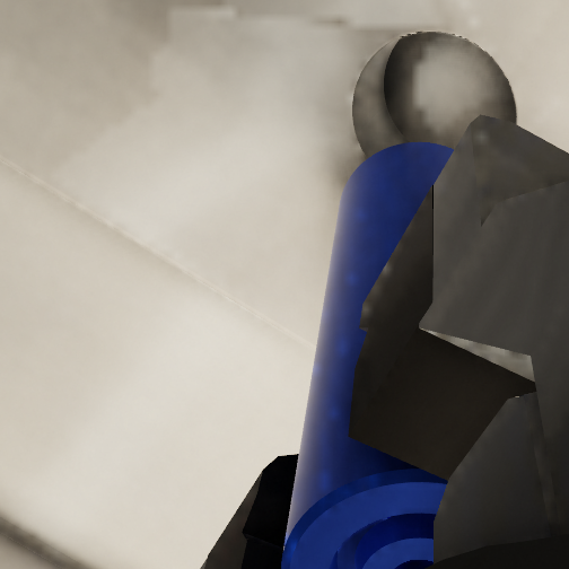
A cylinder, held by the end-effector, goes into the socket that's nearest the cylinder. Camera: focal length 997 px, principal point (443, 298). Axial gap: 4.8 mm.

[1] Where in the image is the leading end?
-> (418, 215)
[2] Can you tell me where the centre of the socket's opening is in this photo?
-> (433, 116)
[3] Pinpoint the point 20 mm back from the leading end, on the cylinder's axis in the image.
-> (418, 319)
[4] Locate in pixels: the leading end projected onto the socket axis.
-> (423, 128)
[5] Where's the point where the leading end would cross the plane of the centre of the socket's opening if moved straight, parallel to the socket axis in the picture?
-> (428, 200)
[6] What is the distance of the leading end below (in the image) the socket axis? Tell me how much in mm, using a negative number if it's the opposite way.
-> 9
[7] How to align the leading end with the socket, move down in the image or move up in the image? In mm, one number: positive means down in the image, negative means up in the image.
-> -9
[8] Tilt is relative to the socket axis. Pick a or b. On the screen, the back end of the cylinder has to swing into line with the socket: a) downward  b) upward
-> b
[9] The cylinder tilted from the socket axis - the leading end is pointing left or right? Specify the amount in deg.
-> 11° left
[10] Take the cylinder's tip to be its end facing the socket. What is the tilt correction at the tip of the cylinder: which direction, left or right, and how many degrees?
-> Right, 11°
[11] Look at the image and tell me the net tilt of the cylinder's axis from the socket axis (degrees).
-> 13
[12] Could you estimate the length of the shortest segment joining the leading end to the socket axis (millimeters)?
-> 9
